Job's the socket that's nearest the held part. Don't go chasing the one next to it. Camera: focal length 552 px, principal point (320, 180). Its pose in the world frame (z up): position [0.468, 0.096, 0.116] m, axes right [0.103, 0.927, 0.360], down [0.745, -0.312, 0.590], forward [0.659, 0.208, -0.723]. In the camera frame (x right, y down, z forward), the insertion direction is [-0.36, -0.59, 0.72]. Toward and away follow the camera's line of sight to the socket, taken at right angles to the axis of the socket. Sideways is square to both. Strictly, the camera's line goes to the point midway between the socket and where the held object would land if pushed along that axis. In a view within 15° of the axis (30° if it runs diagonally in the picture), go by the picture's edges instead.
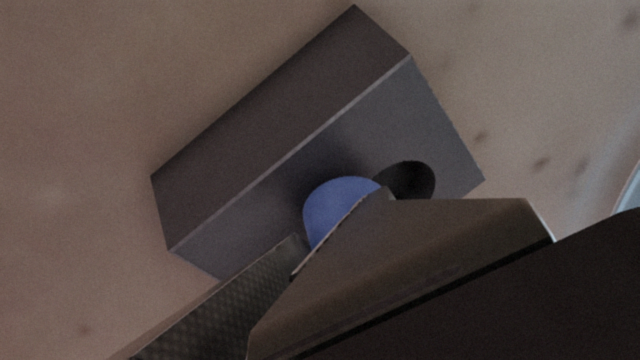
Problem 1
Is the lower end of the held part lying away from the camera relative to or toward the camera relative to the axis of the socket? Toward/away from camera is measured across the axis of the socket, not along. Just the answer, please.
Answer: toward

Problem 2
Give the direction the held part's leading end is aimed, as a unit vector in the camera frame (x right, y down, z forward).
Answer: [-0.10, -0.60, 0.79]

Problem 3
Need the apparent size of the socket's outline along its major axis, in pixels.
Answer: 87 px

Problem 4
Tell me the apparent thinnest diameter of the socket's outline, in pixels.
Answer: 56 px

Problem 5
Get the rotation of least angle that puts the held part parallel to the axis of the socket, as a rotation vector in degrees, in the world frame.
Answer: [-15, 4, 0]

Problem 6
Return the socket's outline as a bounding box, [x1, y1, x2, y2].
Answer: [357, 160, 435, 229]

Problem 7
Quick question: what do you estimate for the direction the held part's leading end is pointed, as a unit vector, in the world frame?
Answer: [0.07, 0.26, -0.96]

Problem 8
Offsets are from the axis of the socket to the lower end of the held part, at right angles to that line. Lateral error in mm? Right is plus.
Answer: -11.6 mm

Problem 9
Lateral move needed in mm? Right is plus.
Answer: 11.6 mm

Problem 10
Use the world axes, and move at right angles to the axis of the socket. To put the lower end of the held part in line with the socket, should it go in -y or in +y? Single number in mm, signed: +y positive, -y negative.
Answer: 14.9

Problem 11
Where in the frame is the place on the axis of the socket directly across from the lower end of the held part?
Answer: (406, 208)

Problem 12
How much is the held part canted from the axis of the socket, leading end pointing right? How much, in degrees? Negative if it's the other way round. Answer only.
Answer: 12

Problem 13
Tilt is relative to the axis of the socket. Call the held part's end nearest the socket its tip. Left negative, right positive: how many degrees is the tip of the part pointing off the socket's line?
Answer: 12°

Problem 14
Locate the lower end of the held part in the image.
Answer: (346, 210)

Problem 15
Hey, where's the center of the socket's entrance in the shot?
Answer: (397, 196)

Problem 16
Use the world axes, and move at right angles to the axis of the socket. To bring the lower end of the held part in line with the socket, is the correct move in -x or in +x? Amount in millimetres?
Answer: +x, 6.0 mm

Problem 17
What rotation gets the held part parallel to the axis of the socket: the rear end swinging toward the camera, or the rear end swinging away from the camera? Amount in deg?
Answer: away, 9°

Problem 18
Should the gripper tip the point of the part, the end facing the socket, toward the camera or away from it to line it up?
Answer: Toward the camera

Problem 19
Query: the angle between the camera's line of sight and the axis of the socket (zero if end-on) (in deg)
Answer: 50°

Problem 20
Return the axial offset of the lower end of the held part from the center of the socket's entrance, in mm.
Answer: 4.7 mm

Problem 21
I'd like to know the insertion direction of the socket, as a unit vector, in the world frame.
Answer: [0.00, 0.00, -1.00]

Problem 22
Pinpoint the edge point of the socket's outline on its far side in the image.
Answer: (411, 219)

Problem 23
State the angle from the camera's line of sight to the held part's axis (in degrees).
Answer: 41°
